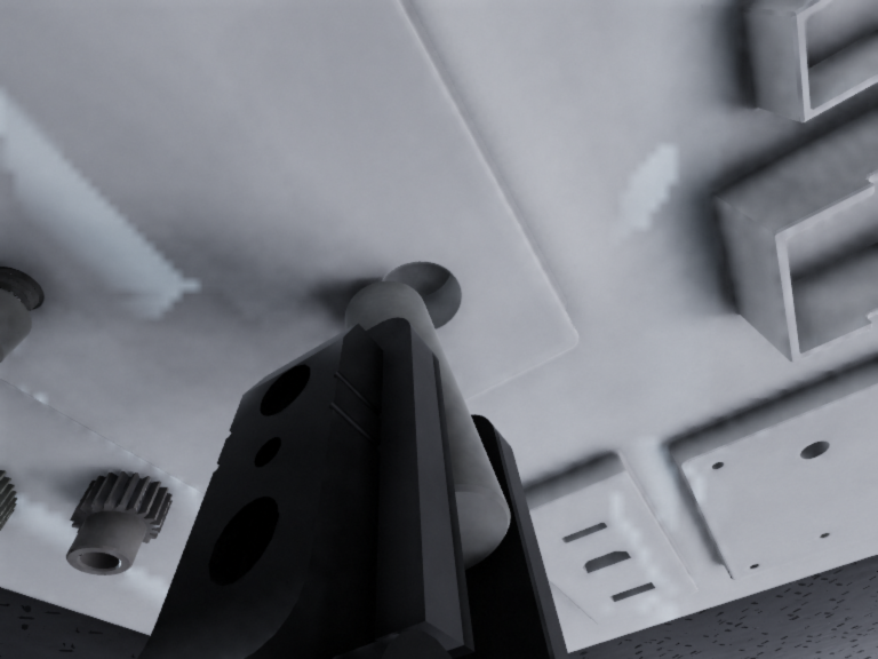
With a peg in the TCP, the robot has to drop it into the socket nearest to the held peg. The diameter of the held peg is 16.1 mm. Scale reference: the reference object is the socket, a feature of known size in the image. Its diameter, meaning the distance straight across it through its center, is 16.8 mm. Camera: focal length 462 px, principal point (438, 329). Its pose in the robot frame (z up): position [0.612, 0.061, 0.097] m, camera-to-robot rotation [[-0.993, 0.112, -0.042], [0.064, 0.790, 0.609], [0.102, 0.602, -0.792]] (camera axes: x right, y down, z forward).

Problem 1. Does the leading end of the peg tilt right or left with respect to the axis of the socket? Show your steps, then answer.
Leading end at (386, 316)
10 mm back along its center line: (393, 344)
If it were straight, that would be at (386, 348)
The difference has a component of 6.7 px right
At about 5.55 px/mm, that's 6.7 / 5.55 = 1.2 mm
Its rear end leans asin(1.2 / 10) = 7° that way, so its leading end points left
=> Left

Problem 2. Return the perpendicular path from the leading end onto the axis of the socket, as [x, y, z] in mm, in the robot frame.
[-7.0, -1.9, 0.0]

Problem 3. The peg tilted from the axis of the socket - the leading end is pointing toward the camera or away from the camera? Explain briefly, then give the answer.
If it were straight, the peg would be seen about 35° from end-on
It's seen about 31° from end-on
Its rear end leans 35 - 31 = 4° toward the camera, so its leading end points away from the camera
=> Away

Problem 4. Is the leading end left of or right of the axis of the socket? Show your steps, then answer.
Leading end at (386, 316), socket at (419, 299)
Gap along the axis ≈ 2.1 mm
Pushed straight in, it lands at (386, 310)
Its miss has a component of 34.1 px left
Scale that way ≈ 4.98 px/mm
Offset = 34.1 / 4.98 = 6.8 mm
=> Left

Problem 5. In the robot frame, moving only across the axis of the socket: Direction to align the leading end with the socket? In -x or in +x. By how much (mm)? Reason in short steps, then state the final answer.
Move right ≈ 6.9 mm, along [-1.00, 0.05, 0.00]
Move away from the camera ≈ -2.2 mm, along [0.05, 1.00, 0.00]
x: 6.9 × -1.0 + -2.2 × 0.05 = -7.0 mm
=> -x, 7.0 mm

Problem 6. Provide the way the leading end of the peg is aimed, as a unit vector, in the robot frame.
[0.13, 0.08, -0.99]

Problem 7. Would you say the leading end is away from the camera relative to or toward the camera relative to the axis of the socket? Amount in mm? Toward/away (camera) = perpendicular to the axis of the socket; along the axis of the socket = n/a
Away, 2.2 mm

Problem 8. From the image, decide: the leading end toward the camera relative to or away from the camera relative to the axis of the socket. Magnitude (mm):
Away, 2.2 mm
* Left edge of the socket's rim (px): (376, 302)
